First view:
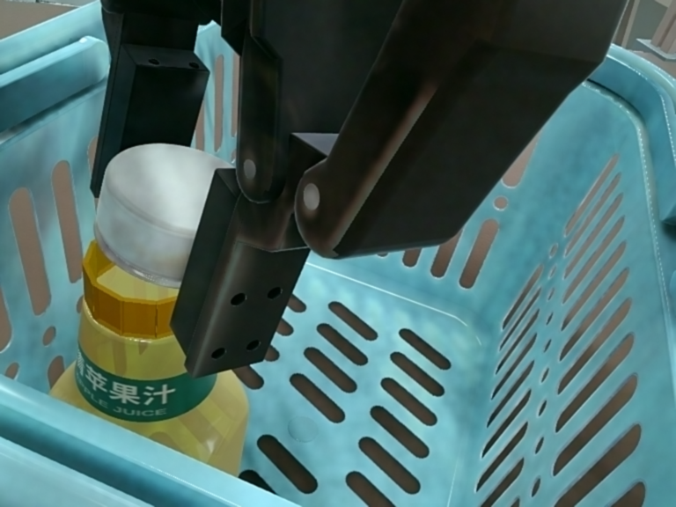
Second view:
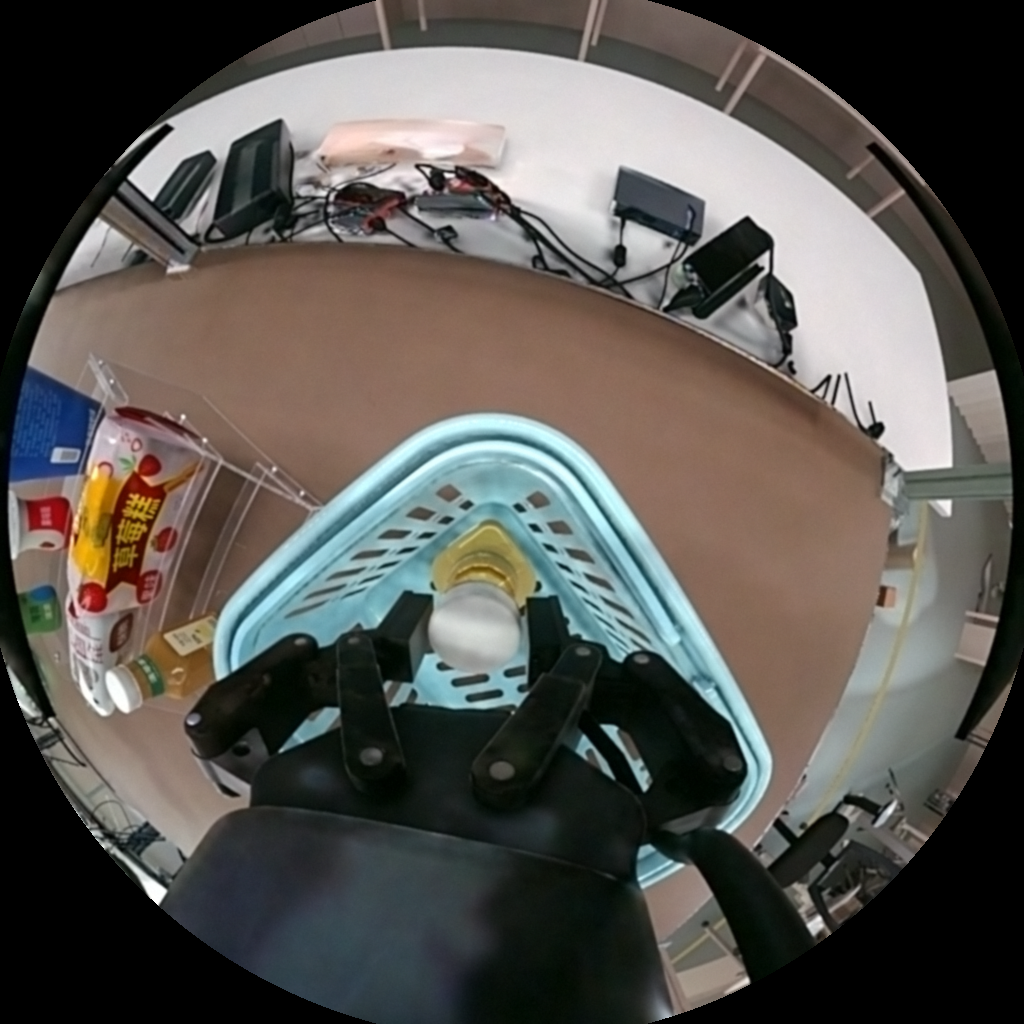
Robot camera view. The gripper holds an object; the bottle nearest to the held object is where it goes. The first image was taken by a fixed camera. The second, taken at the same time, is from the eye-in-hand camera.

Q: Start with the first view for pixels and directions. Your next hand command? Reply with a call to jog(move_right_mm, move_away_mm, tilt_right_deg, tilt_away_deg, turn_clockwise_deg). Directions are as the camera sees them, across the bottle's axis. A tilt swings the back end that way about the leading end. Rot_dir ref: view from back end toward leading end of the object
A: jog(-5.4, -1.5, -10, -1, 0)
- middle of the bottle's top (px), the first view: (150,259)
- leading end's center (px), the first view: (173,238)
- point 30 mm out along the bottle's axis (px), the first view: (153,162)
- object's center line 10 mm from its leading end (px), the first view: (181,207)
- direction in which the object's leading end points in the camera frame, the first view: [-0.36, 0.75, 0.55]
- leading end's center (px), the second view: (477,619)
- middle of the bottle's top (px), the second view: (479,604)
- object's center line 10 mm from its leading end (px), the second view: (475,629)
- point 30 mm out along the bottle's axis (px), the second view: (477,623)
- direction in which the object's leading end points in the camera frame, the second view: [0.00, -0.16, 0.99]
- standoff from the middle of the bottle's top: 6.3 mm
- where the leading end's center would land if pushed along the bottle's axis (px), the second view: (478,615)
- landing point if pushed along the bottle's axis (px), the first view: (172,256)
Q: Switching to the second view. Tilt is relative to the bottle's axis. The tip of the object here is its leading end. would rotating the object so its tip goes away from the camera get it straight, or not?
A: yes
